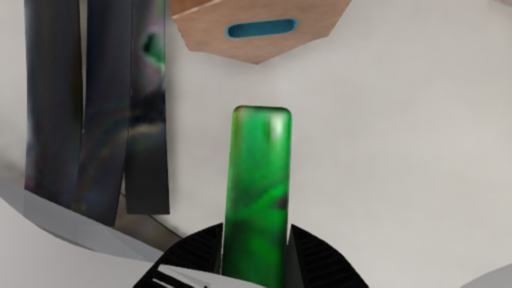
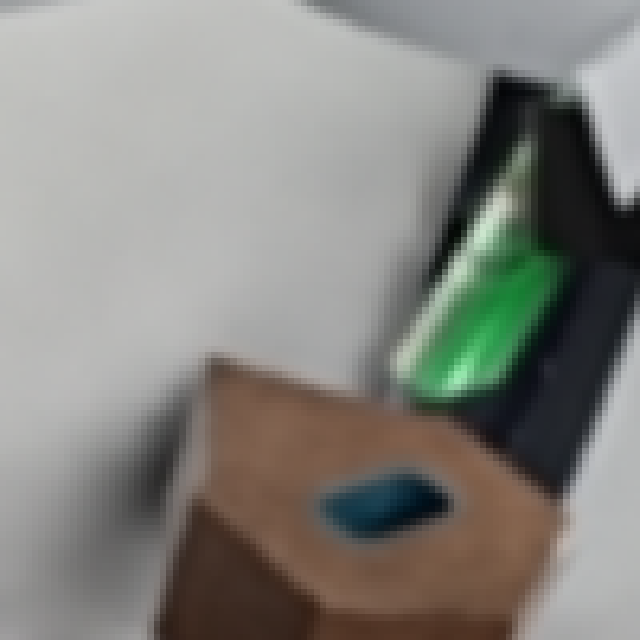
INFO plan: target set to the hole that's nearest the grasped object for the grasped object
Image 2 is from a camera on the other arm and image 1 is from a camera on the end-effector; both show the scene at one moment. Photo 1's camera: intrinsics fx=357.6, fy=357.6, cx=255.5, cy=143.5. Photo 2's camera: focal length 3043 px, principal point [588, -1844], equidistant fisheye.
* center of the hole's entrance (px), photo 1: [261, 28]
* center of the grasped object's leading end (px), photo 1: [262, 107]
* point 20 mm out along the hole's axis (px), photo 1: [267, 79]
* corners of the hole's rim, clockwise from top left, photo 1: [227, 25], [297, 18], [292, 32], [228, 38]
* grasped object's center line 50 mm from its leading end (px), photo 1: [253, 240]
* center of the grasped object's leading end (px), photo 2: [439, 381]
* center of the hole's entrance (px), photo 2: [387, 505]
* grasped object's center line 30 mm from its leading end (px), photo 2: [513, 261]
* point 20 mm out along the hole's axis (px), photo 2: [413, 428]
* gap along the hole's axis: 30.7 mm
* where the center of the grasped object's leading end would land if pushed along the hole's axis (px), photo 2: [399, 500]
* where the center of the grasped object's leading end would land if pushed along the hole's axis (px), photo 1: [253, 29]
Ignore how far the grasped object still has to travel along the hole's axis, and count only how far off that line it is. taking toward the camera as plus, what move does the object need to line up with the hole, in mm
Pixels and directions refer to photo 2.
+2.5 mm
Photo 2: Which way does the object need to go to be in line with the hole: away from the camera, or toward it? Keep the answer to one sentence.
It needs to go toward the camera.
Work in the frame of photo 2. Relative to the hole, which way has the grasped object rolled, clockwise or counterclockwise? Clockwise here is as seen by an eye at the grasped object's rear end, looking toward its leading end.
counterclockwise
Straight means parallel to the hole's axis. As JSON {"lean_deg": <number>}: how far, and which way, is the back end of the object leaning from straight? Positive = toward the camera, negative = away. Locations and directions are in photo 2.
{"lean_deg": -5.7}
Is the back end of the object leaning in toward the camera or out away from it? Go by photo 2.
away
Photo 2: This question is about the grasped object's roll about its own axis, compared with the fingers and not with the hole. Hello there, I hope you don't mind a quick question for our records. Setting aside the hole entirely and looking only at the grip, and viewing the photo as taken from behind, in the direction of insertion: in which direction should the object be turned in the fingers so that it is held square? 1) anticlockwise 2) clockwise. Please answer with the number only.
2
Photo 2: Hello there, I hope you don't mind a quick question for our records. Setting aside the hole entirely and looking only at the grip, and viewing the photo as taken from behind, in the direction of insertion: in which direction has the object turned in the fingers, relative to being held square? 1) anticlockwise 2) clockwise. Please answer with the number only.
1
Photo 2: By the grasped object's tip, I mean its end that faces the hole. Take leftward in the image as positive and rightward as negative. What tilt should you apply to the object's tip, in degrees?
-10.9°
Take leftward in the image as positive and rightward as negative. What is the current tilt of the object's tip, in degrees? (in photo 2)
10.9°
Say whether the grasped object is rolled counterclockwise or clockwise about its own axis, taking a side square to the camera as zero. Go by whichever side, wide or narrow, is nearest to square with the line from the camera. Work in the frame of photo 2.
clockwise
